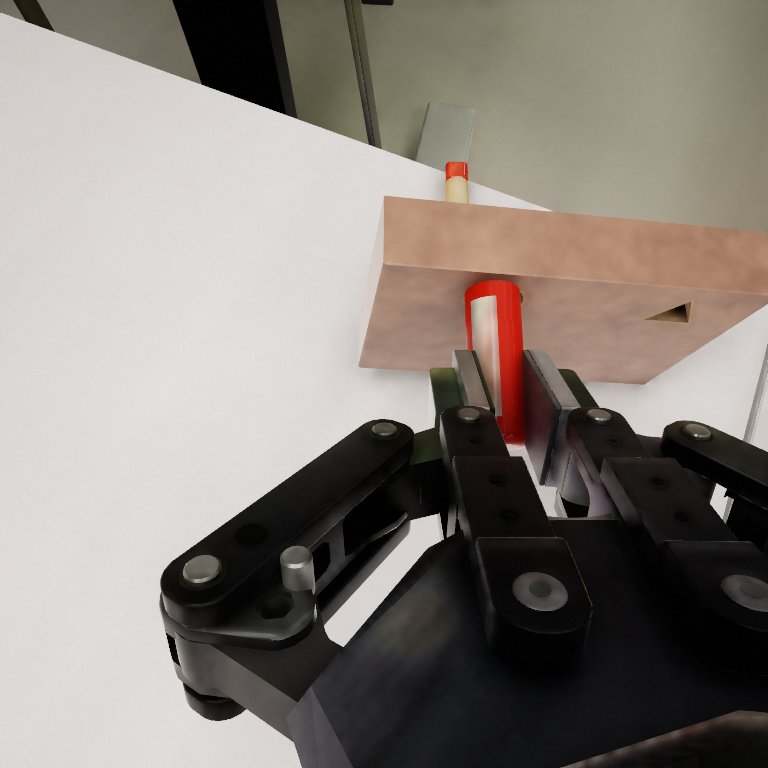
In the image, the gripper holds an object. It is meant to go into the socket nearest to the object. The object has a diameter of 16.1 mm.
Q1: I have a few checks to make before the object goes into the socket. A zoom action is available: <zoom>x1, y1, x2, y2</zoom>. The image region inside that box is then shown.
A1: <zoom>330, 160, 620, 450</zoom>
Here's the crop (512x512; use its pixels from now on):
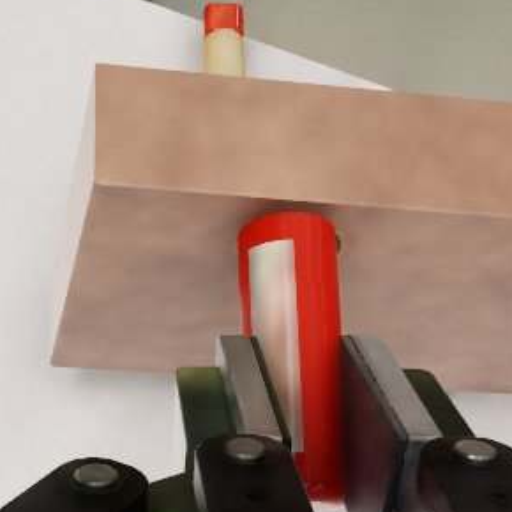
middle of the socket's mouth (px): [288, 249]
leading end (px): [285, 233]
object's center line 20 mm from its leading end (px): [291, 345]
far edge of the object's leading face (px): [287, 253]
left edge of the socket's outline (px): [237, 253]
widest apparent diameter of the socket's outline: 104 px
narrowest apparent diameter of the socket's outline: 49 px
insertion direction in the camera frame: [0.01, -0.93, 0.36]
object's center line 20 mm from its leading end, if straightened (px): [292, 342]
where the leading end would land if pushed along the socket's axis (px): [285, 224]
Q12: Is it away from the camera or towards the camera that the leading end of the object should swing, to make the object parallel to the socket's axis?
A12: away
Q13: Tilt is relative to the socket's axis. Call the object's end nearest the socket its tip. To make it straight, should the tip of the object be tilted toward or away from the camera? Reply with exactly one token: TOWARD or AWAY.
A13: AWAY
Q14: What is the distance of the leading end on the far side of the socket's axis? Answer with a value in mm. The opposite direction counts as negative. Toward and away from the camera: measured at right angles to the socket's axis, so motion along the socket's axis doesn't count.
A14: -8.7
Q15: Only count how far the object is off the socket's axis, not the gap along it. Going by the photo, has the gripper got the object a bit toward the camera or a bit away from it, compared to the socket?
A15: A bit toward the camera, 8.7 mm.
